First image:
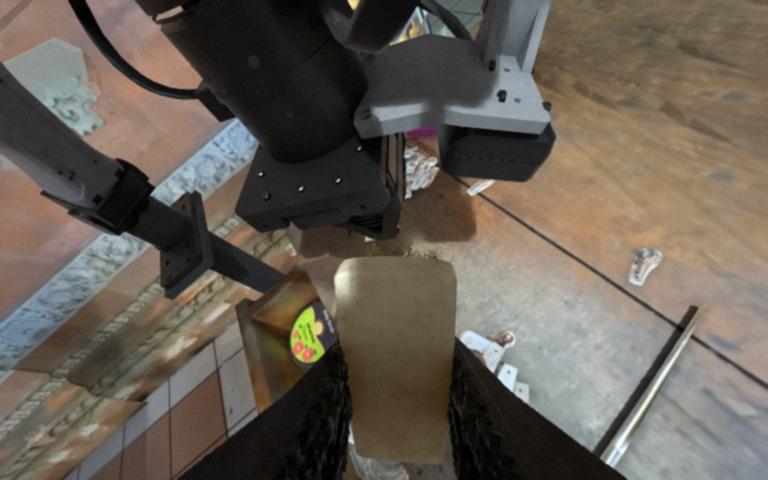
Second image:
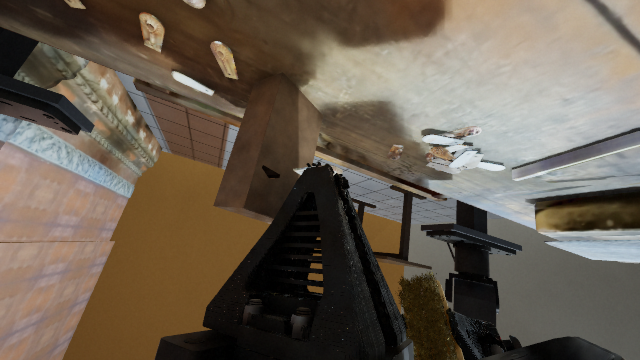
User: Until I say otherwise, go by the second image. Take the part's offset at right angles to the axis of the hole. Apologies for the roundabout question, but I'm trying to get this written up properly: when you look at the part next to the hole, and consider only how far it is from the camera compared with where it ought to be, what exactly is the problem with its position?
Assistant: It's too far from the camera

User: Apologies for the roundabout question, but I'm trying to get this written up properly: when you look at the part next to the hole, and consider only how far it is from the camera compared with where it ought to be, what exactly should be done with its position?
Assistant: Move it closer to the camera

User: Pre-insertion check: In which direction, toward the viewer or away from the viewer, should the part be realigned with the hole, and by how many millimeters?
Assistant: Toward the viewer, 9 mm
